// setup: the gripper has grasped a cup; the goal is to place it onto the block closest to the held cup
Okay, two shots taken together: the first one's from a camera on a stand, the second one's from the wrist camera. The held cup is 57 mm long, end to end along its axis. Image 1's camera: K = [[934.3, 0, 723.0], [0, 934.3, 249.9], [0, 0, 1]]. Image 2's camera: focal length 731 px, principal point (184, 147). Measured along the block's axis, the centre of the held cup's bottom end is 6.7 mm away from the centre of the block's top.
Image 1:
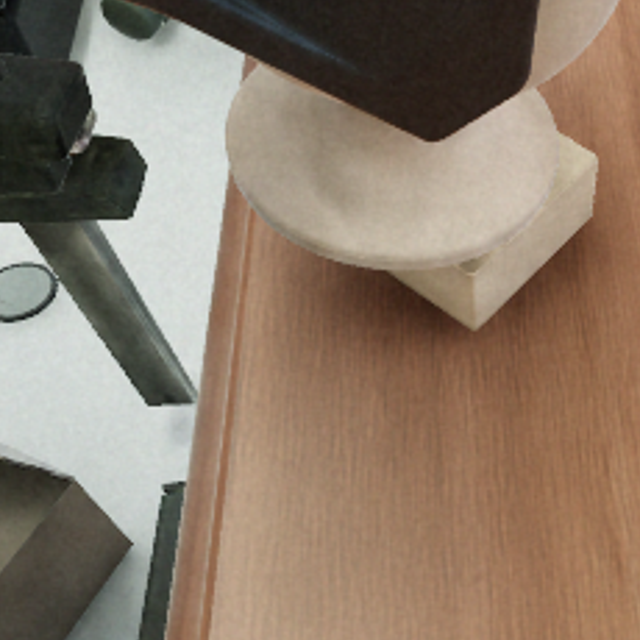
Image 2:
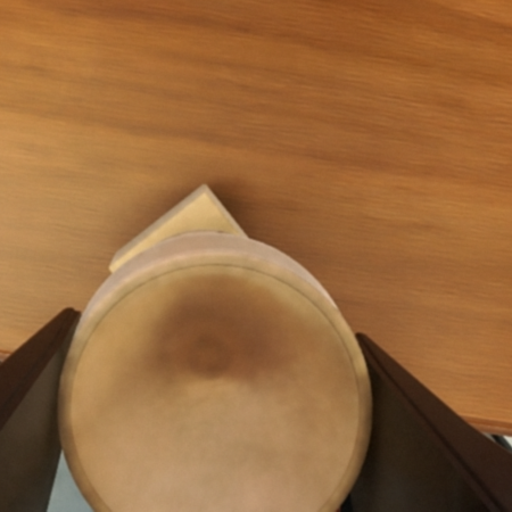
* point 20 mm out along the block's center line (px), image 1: (456, 57)
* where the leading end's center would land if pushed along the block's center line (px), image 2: (204, 312)
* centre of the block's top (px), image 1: (460, 160)

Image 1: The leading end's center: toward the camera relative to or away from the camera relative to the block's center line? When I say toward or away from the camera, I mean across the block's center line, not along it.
toward

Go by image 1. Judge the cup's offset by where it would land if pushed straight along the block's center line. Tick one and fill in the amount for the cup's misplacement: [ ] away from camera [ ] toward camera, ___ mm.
Toward camera, 3 mm

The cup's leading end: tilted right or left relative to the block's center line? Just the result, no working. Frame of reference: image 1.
left

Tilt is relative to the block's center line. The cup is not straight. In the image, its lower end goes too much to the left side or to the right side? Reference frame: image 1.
left
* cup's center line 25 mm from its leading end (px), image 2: (208, 352)
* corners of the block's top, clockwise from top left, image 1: (307, 165), (451, 61), (602, 155), (472, 277)
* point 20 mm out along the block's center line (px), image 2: (193, 303)
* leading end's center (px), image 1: (401, 148)
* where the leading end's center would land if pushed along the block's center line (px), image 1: (405, 180)
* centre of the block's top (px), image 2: (194, 277)
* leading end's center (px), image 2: (204, 321)
